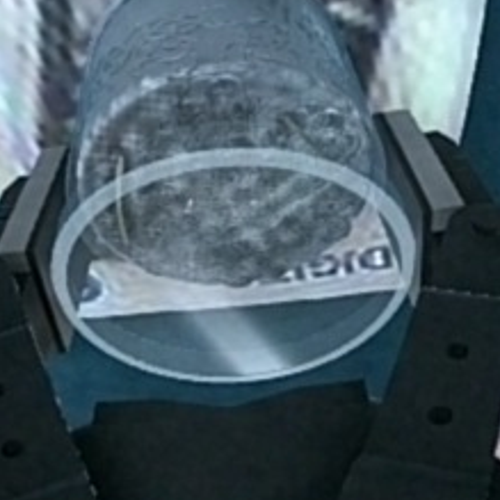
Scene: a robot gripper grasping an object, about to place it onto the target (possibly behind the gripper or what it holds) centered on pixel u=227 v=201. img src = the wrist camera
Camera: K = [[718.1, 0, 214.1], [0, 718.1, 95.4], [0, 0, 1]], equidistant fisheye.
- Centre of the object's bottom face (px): (233, 257)
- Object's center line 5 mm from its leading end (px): (234, 280)
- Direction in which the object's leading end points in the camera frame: [-0.03, -0.59, 0.80]
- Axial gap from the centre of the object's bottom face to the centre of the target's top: 11.4 mm
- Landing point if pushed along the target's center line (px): (228, 210)

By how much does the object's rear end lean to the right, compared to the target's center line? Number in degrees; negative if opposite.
-1.4

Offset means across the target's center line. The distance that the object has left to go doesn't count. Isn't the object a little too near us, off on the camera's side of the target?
No

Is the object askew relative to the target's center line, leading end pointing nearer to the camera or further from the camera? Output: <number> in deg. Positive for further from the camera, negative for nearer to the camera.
-1.0
